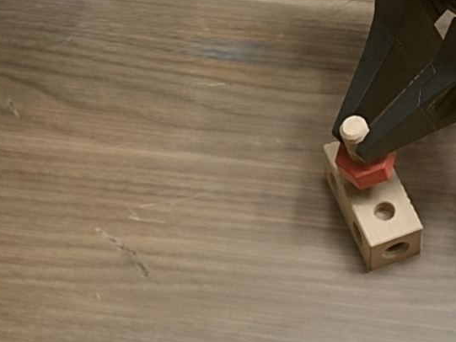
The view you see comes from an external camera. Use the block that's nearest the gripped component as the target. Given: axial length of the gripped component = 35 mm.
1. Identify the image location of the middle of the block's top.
(371, 185)
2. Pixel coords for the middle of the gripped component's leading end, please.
(368, 164)
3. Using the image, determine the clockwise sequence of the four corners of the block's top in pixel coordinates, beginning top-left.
(322, 144), (373, 126), (423, 227), (370, 246)
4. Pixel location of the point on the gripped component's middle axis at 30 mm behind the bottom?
(354, 131)
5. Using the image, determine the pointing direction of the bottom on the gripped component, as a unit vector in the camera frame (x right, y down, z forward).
[0.25, 0.45, 0.86]
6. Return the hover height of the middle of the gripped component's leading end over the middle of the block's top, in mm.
12.8 mm
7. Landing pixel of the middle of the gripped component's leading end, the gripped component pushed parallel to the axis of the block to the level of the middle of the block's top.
(367, 178)
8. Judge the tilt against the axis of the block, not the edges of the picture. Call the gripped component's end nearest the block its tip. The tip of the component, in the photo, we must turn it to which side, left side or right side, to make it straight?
left
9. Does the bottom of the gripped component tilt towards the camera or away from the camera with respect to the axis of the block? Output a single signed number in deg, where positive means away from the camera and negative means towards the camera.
2
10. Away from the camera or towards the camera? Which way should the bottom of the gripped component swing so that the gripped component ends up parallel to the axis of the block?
towards
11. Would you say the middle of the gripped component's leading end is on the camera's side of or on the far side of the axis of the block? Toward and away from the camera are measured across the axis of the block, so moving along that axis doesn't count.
far side
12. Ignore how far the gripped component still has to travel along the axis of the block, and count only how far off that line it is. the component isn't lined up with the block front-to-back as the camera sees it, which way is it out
back, away from the camera
